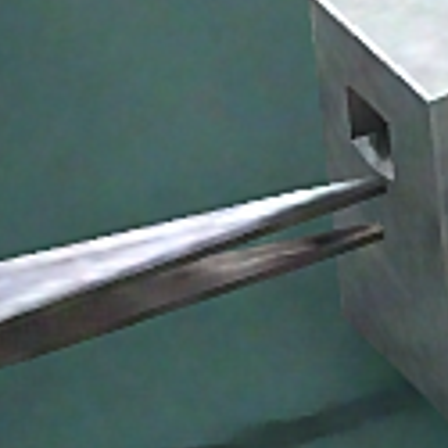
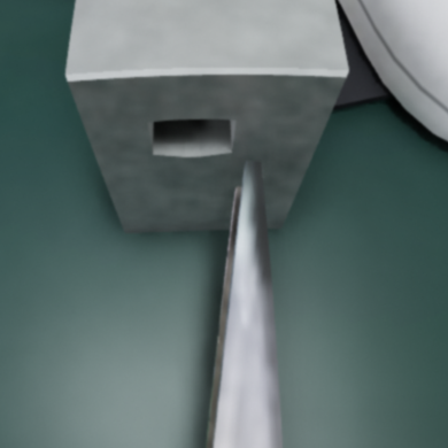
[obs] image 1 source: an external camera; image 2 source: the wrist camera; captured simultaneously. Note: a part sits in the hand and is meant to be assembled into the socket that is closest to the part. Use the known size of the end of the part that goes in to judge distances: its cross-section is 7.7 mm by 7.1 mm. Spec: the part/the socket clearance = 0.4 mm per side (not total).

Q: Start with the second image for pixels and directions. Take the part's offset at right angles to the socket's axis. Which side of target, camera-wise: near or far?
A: Far.
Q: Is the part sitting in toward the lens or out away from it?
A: out
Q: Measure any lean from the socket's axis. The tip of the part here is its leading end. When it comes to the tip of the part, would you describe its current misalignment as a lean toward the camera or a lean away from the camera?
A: Away
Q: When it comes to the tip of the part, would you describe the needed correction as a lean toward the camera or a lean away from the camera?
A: Toward
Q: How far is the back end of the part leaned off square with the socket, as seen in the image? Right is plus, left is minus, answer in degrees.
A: -4°
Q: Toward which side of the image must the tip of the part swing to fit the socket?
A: Left
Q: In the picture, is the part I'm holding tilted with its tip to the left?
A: No
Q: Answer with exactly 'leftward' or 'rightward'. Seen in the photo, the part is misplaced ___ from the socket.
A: rightward
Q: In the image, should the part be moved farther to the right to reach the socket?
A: No
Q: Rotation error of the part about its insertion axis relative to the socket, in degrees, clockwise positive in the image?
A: +6
